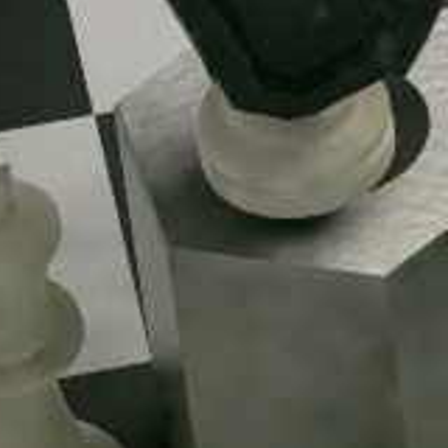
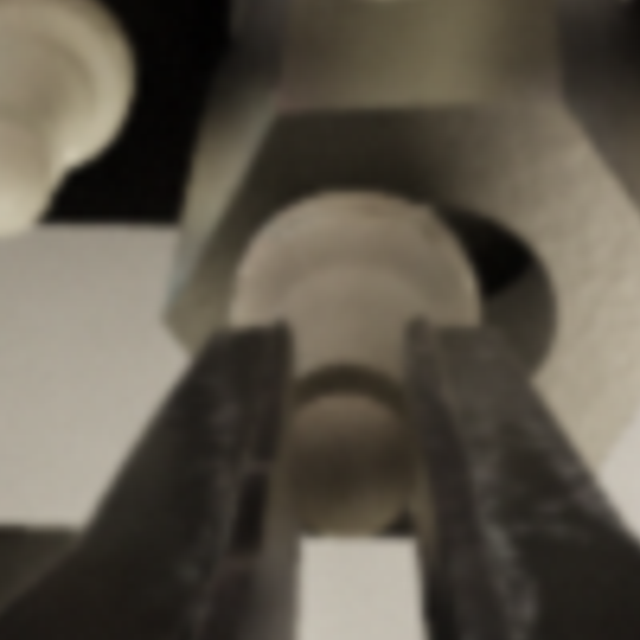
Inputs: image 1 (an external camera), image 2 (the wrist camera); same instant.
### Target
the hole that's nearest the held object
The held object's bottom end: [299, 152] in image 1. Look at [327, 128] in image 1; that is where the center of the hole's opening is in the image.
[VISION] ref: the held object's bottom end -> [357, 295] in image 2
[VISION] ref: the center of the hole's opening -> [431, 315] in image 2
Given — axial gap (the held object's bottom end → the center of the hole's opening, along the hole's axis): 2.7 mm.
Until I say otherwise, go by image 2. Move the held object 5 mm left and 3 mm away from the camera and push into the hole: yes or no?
No. That move goes the wrong way. Shift the held object 5 mm right and 3 mm away from the camera. Then push it straight in.

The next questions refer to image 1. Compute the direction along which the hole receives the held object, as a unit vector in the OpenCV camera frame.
[0.17, 0.72, 0.67]

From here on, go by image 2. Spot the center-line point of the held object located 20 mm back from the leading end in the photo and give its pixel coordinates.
[345, 464]

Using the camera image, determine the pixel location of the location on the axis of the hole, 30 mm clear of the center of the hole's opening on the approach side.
[425, 593]

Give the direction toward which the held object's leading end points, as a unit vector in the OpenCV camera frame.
[0.07, -0.44, 0.90]

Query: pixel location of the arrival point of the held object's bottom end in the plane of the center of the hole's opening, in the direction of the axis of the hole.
[358, 274]

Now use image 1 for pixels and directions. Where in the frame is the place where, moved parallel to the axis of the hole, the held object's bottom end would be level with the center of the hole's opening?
[302, 176]

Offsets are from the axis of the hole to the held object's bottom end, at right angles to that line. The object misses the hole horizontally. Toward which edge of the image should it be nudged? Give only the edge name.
right

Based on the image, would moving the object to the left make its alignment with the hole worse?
Yes
